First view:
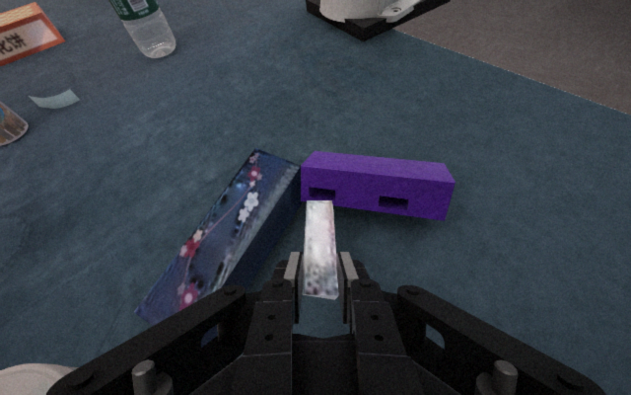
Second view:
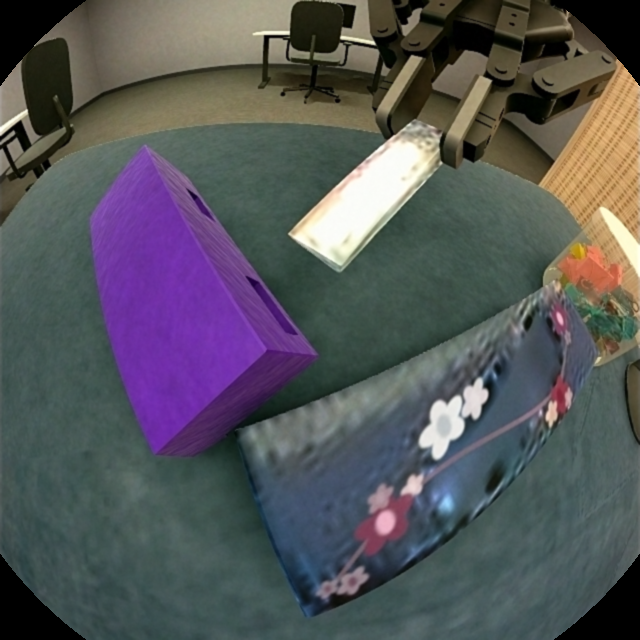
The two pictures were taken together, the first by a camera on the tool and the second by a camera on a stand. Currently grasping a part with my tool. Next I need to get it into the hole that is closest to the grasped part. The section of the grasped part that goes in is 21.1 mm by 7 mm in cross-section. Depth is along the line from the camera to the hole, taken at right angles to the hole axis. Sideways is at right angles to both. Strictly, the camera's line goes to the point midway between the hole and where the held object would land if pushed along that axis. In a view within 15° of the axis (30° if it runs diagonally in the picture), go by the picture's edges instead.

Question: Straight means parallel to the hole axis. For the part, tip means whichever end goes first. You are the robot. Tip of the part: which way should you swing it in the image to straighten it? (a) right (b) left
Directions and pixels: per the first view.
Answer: a
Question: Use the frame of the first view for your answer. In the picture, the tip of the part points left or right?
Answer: left
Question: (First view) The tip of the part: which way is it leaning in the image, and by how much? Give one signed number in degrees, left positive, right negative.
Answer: 18°
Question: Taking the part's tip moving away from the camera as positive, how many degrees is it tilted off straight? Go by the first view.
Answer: -7°
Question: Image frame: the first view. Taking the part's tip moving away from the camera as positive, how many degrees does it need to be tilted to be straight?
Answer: 7°
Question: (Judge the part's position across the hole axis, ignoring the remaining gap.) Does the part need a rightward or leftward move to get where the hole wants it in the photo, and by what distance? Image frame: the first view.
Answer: Leftward, 2 mm
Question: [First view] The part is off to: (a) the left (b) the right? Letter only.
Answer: b
